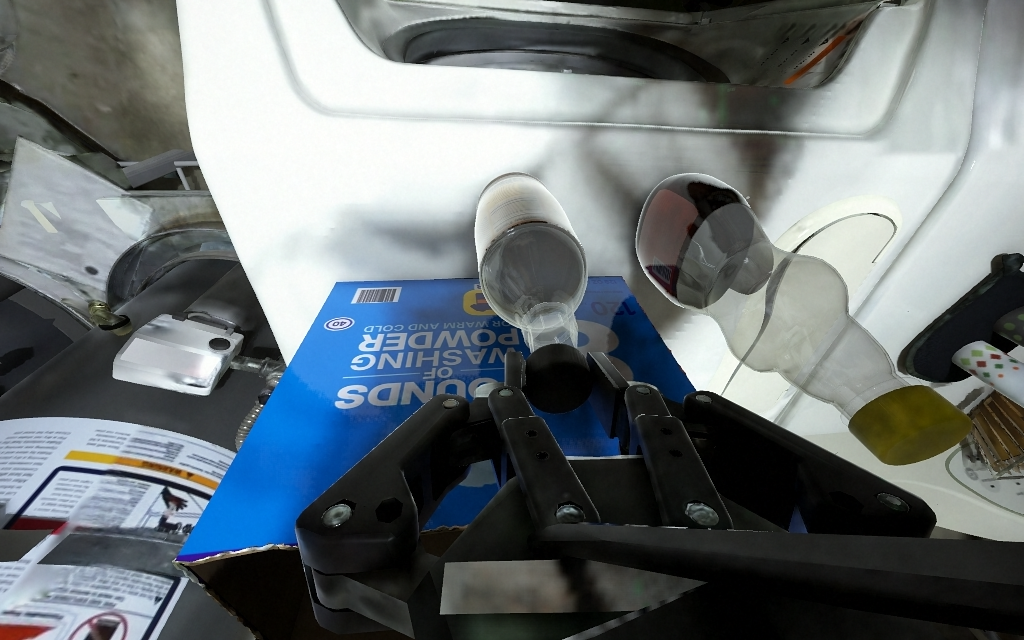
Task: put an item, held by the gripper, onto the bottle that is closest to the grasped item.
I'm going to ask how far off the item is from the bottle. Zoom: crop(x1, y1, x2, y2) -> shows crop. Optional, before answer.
crop(480, 300, 610, 430)
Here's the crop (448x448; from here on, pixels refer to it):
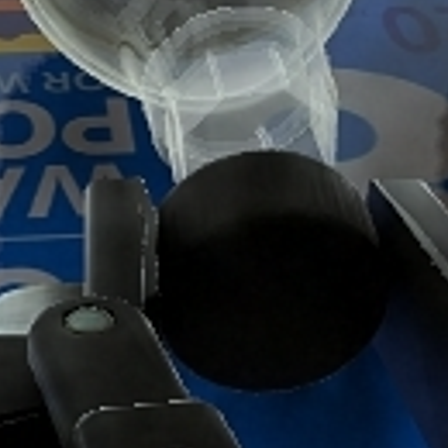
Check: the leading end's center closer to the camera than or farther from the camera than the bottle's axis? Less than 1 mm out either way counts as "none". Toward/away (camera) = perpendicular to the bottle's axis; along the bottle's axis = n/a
Farther
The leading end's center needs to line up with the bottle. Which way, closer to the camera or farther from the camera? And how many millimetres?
2 mm closer
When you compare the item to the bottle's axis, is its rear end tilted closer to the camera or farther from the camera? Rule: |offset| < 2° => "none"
Closer
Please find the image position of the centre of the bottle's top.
(256, 151)
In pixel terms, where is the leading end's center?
(257, 244)
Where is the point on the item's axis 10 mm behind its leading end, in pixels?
(270, 292)
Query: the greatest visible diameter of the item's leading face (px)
228
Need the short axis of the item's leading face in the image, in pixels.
181
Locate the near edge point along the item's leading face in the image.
(231, 152)
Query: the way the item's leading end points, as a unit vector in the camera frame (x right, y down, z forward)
[-0.06, -0.48, 0.87]
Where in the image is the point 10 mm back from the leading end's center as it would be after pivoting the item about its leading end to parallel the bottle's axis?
(272, 300)
